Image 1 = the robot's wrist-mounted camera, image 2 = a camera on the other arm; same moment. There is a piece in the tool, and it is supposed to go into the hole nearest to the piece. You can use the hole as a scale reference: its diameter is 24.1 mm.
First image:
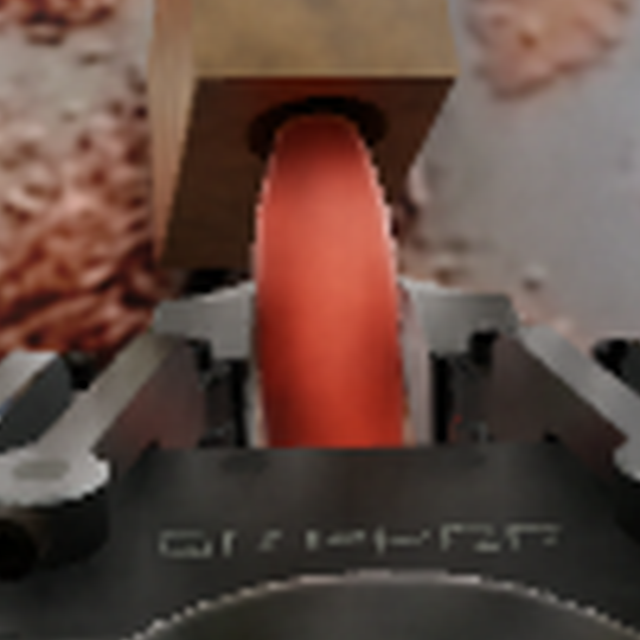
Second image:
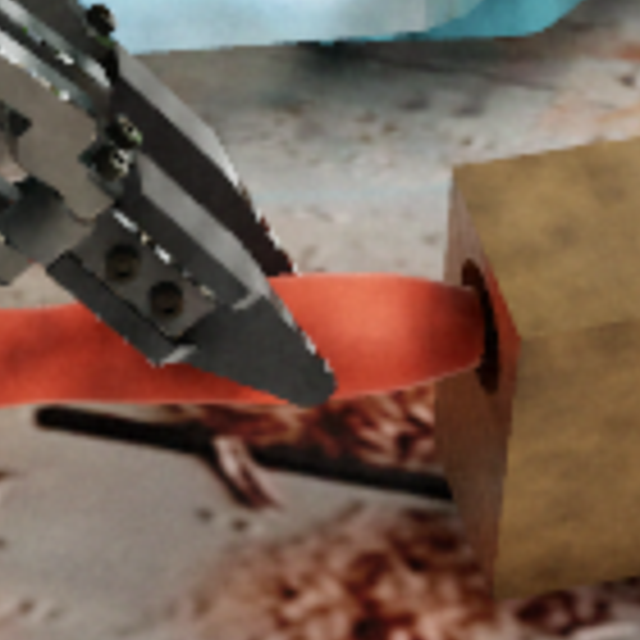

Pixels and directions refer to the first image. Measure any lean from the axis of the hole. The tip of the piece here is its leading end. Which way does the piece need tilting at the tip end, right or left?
Left

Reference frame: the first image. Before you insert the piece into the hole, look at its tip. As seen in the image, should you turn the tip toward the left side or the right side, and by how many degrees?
The left side, 3 degrees

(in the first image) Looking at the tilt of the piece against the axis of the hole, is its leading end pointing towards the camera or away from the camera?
away

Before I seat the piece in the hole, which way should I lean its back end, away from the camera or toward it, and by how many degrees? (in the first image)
Away from the camera, by 5 degrees.

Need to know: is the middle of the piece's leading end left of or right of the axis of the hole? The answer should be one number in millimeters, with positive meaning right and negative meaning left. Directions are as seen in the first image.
0

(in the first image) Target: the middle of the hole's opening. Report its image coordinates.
(316, 131)

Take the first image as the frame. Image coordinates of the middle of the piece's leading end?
(317, 137)

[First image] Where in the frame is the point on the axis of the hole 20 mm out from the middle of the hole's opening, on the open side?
(329, 243)

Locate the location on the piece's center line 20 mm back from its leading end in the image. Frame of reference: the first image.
(323, 245)

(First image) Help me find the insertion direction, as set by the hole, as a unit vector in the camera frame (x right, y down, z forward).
[-0.07, -0.85, 0.51]

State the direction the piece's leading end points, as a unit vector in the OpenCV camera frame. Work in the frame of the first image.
[-0.01, -0.81, 0.58]

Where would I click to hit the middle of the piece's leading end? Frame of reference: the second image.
(473, 326)

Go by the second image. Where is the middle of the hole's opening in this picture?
(479, 326)

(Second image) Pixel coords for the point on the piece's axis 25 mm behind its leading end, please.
(331, 335)

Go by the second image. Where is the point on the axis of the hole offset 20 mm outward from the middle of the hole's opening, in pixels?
(367, 346)

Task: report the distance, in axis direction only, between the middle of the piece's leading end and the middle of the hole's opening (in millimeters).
1

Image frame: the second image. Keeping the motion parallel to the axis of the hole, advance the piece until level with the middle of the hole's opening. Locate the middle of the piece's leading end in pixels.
(480, 325)

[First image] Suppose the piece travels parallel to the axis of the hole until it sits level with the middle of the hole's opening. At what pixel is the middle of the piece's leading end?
(316, 130)
